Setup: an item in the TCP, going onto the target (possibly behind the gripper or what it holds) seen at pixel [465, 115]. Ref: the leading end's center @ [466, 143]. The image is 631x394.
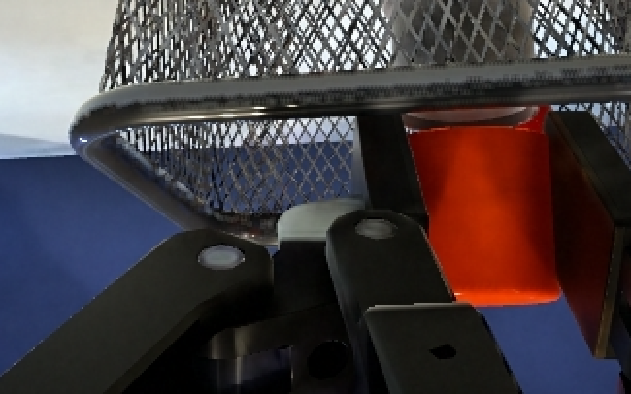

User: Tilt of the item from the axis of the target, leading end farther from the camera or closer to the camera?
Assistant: Closer

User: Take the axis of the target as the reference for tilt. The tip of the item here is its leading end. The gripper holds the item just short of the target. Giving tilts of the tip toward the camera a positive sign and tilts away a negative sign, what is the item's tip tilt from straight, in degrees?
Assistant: +4°

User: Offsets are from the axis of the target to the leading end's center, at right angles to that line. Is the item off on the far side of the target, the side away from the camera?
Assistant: No

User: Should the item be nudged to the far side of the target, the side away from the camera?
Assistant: Yes

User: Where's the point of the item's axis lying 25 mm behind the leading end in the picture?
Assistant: [473, 300]

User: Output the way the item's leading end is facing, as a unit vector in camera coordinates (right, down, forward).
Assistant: [0.00, -0.97, 0.23]

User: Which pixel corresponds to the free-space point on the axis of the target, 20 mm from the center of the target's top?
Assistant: [471, 235]

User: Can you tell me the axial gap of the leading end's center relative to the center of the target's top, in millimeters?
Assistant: 5.4 mm

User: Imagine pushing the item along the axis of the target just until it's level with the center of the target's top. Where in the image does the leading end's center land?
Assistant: [464, 112]

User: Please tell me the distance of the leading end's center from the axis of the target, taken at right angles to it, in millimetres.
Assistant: 1.7 mm
